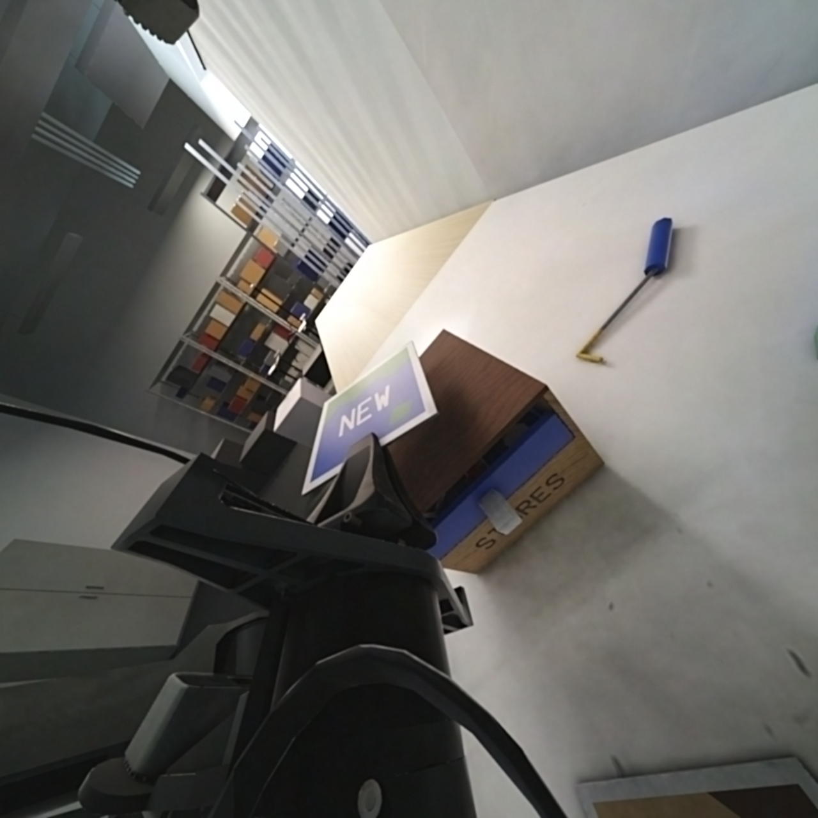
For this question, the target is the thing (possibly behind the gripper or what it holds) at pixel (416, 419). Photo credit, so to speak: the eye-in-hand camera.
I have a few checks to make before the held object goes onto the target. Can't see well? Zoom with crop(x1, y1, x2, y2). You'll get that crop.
crop(220, 230, 710, 720)
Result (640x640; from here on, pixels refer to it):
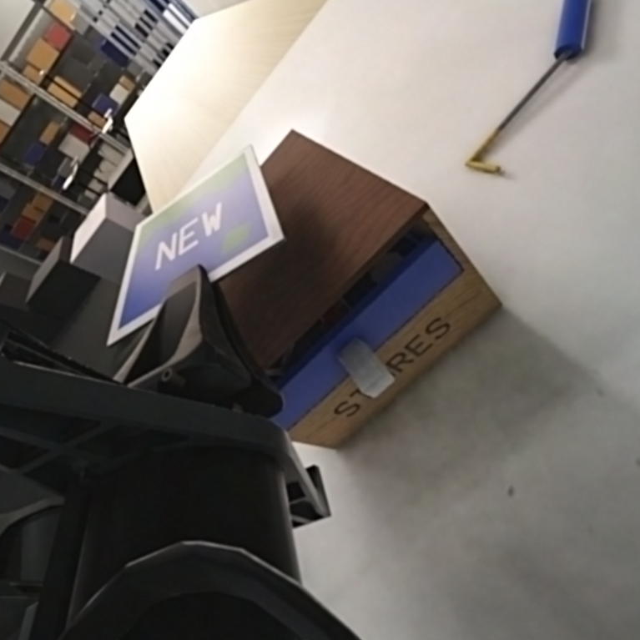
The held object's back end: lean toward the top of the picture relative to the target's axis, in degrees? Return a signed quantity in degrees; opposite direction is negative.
11
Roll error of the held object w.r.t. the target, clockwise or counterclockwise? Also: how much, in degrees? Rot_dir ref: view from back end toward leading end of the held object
clockwise, 12°
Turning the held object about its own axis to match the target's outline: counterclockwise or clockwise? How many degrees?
counterclockwise, 12°
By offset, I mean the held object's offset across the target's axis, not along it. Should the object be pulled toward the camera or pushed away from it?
pulled
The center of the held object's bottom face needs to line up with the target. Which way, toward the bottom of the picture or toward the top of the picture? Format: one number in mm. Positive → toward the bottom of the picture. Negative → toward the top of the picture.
-14
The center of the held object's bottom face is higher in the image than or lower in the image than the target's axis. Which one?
lower
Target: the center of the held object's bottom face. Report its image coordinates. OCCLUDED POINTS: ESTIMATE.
x=192, y=232
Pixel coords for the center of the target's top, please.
x=256, y=247
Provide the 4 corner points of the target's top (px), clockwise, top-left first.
x=292, y=127, x=429, y=201, x=202, y=425, x=170, y=270
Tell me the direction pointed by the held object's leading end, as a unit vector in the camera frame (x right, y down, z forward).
[0.57, 0.62, 0.55]
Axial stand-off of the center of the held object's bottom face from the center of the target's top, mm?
45 mm
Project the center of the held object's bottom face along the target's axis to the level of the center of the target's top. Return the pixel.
x=240, y=261
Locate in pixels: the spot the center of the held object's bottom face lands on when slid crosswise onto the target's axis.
x=208, y=216
